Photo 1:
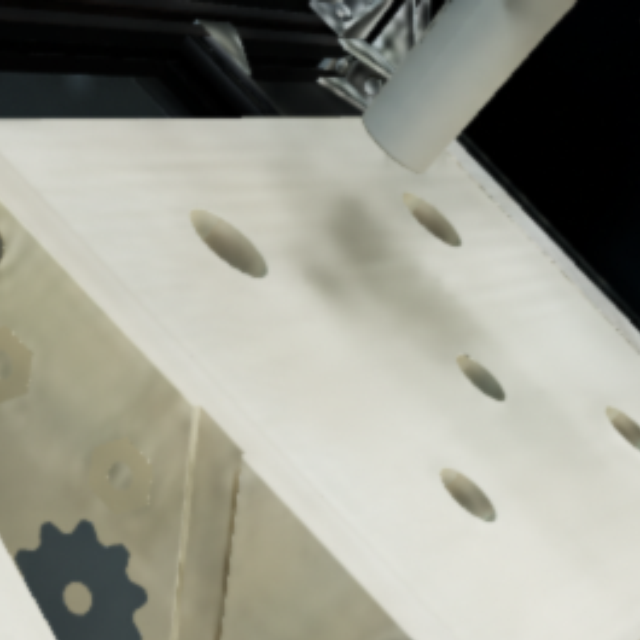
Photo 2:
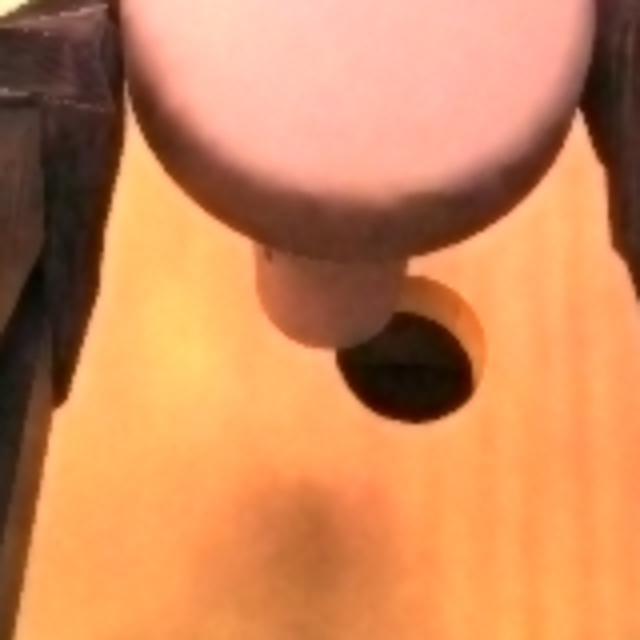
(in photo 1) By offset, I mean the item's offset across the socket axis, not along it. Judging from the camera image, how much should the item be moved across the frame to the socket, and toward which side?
11.2 mm toward the left
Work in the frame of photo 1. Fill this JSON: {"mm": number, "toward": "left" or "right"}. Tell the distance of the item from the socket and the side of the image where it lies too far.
{"mm": 11.2, "toward": "right"}
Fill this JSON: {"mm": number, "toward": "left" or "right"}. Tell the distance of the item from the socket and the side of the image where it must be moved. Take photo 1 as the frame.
{"mm": 11.2, "toward": "left"}
